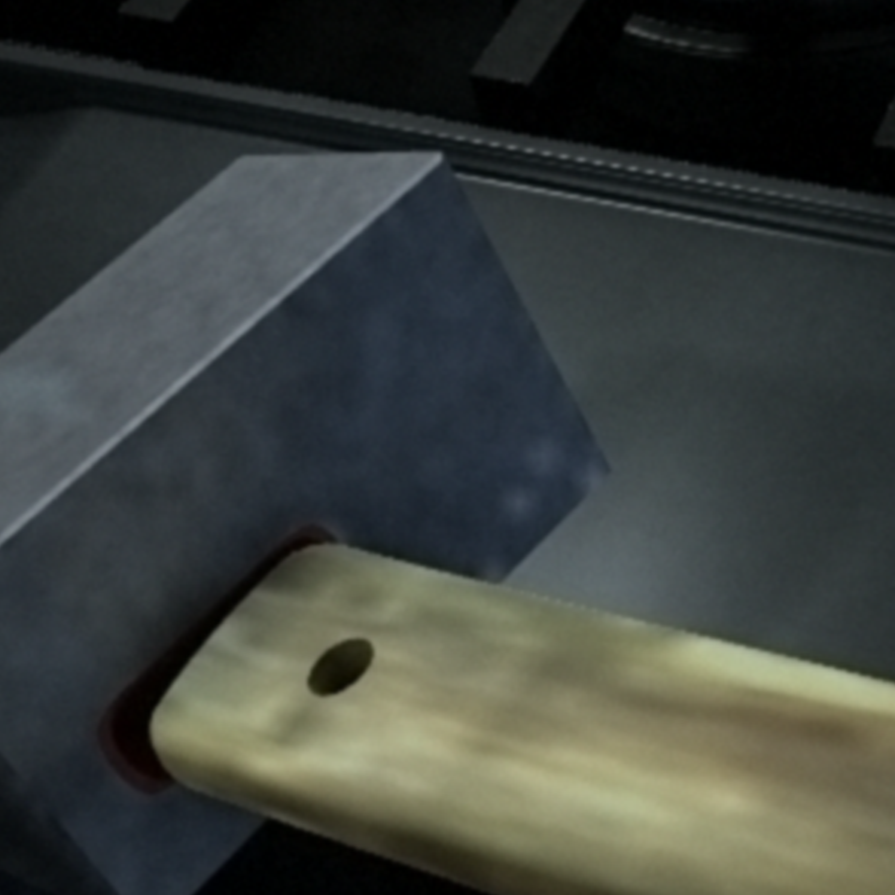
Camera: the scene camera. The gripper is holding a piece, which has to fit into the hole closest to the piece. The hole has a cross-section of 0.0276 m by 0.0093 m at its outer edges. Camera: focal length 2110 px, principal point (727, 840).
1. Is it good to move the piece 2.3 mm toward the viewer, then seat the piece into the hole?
No. That move goes the wrong way. Roll the piece 6° clockwise, as seen from its tail end. Shift the piece 2.3 mm away from the viewer. Then push it straight in.
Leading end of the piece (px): (232, 655)
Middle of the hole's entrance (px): (233, 657)
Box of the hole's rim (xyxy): [110, 537, 347, 780]
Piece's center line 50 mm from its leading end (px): (600, 755)
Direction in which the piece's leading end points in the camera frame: [-0.70, -0.21, 0.68]
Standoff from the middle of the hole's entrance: 3.2 mm
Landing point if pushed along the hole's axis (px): (213, 650)
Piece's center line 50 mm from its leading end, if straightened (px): (600, 756)
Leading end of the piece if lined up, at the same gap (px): (252, 662)
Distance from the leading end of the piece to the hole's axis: 2.3 mm
